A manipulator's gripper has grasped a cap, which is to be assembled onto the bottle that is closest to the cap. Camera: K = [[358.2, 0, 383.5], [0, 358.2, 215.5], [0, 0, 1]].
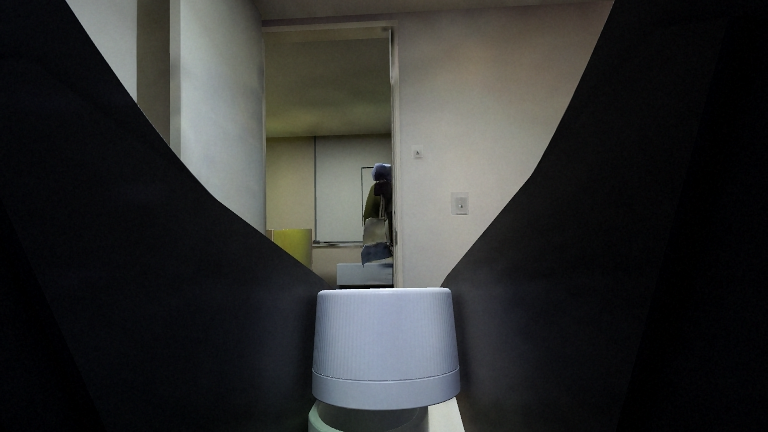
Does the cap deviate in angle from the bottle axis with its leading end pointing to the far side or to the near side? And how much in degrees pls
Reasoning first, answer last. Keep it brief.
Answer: If it were straight, the cap would be seen about 66° from end-on
It's seen about 77° from end-on
Its top leans 77 - 66 = 11° to the far side, so its leading end points to the near side
So: near side, 11°
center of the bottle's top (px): (368,404)
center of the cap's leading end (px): (386,388)
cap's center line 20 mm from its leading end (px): (384,291)
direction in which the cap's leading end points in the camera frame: [0.02, 0.98, -0.21]
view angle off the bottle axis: 64°
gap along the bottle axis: 3.3 mm
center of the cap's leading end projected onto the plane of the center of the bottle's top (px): (386,403)
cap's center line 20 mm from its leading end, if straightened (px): (384,293)
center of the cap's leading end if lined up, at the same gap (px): (368,388)
